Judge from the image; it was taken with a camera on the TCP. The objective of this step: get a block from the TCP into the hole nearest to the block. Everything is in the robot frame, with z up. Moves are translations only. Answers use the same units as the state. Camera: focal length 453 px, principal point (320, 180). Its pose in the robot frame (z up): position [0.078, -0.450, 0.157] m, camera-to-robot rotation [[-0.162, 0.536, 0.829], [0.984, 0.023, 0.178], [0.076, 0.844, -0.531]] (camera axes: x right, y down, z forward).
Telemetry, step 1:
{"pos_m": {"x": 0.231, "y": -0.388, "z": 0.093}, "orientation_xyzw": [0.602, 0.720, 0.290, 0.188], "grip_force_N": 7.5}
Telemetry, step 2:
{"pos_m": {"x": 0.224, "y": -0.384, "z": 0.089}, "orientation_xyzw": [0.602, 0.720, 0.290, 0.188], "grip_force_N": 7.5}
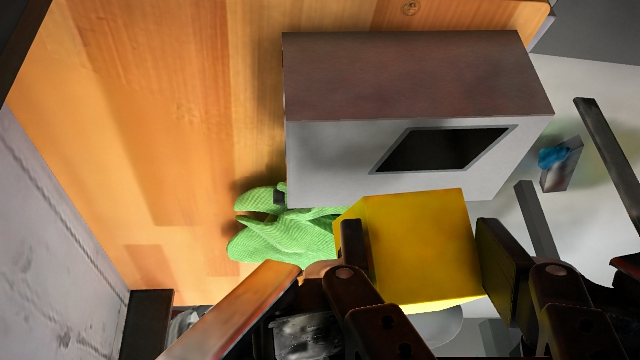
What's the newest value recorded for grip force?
7.5 N
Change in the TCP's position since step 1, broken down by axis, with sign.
{"x": -0.007, "y": 0.004, "z": -0.004}
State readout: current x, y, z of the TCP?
{"x": 0.224, "y": -0.384, "z": 0.089}
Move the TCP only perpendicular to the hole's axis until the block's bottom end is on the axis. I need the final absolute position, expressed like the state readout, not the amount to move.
{"x": 0.215, "y": -0.363, "z": 0.089}
